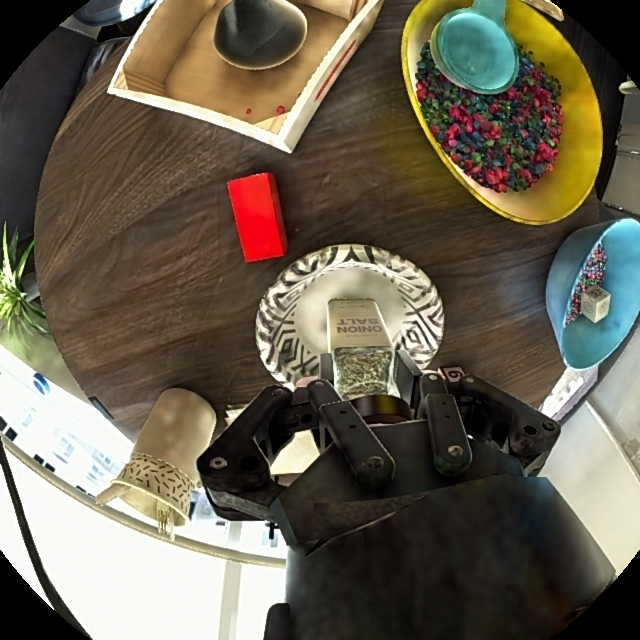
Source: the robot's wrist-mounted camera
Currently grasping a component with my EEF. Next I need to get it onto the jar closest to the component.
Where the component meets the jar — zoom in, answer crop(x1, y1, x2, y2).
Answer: crop(310, 350, 430, 470)
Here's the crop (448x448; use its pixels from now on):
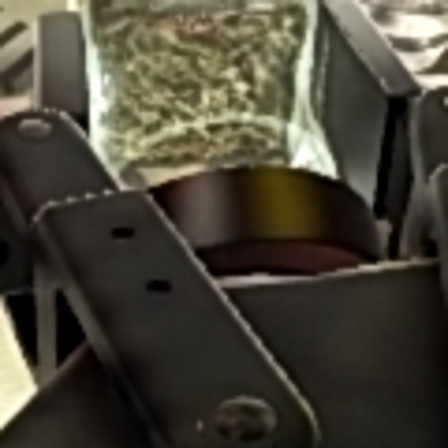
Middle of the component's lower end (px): (228, 261)
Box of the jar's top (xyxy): [93, 115, 337, 278]
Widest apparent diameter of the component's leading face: 304 px
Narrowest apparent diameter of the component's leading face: 170 px
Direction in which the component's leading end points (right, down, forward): [0.01, -0.56, 0.83]
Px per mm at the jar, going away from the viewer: 4.2

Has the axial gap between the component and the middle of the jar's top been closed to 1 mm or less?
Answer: No
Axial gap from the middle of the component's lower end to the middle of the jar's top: 14 mm
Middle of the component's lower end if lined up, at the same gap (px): (229, 274)
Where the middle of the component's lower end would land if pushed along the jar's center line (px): (215, 190)

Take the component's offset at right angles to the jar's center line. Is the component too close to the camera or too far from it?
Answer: Too close

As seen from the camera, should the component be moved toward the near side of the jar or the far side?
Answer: far

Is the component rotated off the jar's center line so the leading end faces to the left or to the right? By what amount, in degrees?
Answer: 1.7° right

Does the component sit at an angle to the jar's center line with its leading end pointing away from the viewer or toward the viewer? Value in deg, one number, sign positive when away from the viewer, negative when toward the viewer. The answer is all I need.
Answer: -4.1

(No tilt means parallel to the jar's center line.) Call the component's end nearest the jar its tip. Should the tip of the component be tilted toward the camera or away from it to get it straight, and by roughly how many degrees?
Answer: Away from the camera, 4.1°
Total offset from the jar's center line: 3 mm
